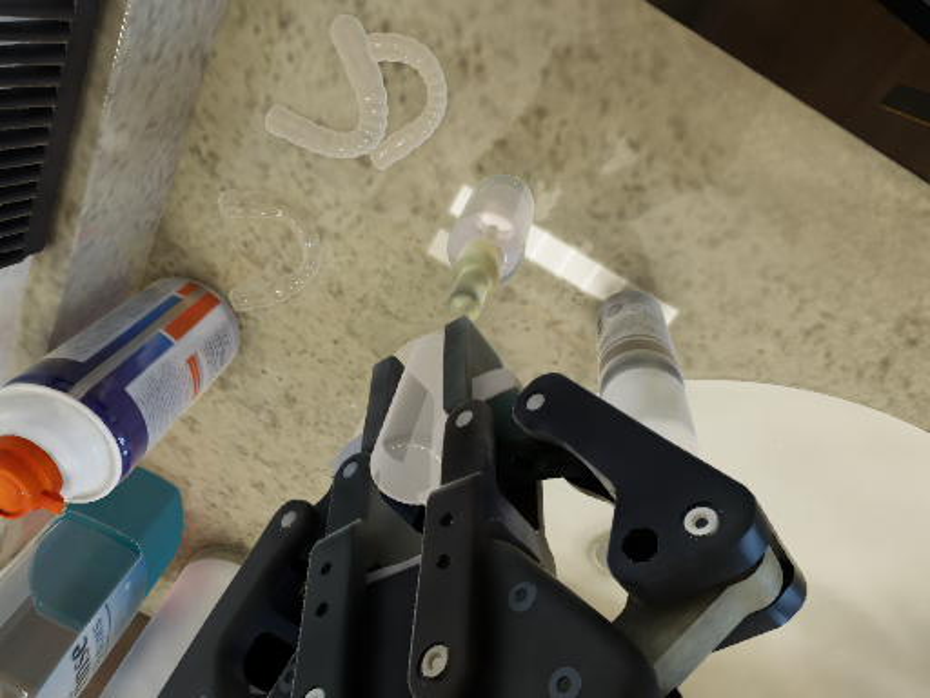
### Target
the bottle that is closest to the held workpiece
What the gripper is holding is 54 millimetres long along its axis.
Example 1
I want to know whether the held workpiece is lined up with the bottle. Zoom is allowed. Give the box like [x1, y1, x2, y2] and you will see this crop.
[350, 230, 550, 430]
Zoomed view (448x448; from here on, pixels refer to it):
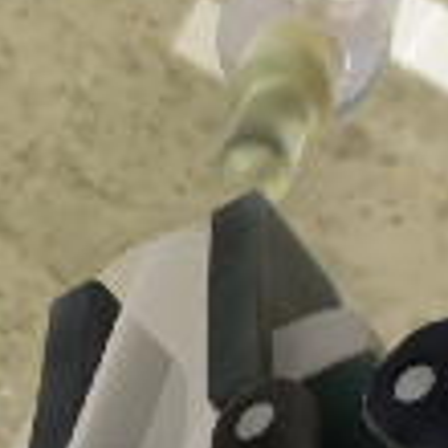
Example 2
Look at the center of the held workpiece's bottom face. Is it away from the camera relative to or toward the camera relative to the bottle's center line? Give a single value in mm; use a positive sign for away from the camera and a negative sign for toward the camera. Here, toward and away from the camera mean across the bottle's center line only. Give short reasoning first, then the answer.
Leading end at [210, 293], bottle at [252, 173]
Gap along the axis ≈ 31.7 mm
Pushed straight on, it lands at [245, 192]
Its miss has a component of 20.3 px away from the camera
Scale that way ≈ 5.88 px/mm
Offset = 20.3 / 5.88 = 3.5 mm
Answer: +3.5
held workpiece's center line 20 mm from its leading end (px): [189, 371]
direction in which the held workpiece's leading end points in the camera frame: [0.10, -0.46, 0.88]
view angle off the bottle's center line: 26 deg
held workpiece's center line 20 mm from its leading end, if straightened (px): [182, 372]
